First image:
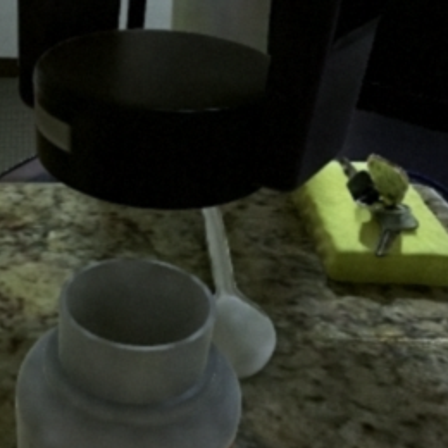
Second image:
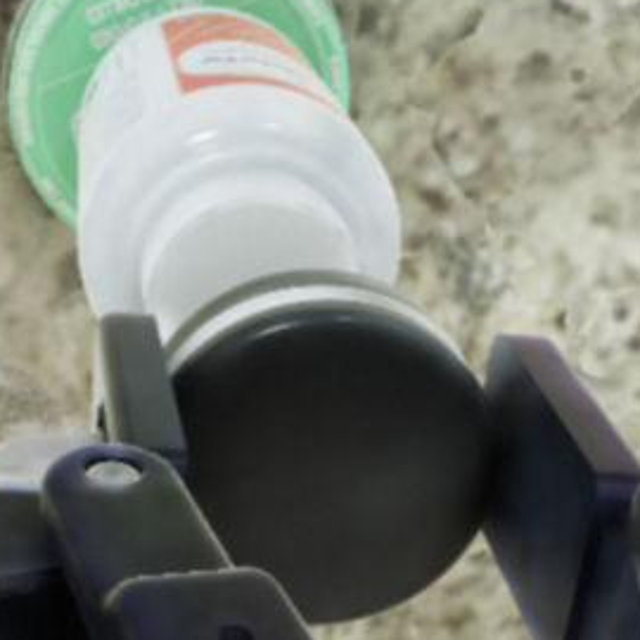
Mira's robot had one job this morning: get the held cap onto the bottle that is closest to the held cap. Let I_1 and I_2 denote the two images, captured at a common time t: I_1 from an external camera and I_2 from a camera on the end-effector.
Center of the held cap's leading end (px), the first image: [155, 152]
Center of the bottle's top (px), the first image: [137, 299]
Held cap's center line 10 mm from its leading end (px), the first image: [161, 92]
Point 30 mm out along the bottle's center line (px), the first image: [152, 160]
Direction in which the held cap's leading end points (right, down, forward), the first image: [-0.03, 0.77, 0.64]
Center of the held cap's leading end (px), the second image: [303, 422]
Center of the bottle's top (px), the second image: [257, 304]
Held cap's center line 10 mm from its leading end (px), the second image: [316, 462]
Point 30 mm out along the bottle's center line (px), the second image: [286, 392]
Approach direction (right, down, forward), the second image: [-0.01, -0.36, 0.93]
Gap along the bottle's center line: 32.9 mm
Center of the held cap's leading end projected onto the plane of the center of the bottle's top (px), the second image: [269, 321]
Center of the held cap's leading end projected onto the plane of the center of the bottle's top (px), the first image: [138, 309]

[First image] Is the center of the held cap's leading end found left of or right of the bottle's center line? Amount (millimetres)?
0.4 mm right

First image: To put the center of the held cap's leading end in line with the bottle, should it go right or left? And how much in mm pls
0.4 mm left

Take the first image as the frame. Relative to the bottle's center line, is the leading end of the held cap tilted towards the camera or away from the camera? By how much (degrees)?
1° away

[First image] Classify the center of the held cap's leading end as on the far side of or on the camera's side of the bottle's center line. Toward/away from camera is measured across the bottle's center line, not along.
Camera's side

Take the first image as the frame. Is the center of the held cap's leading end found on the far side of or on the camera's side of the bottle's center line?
Camera's side
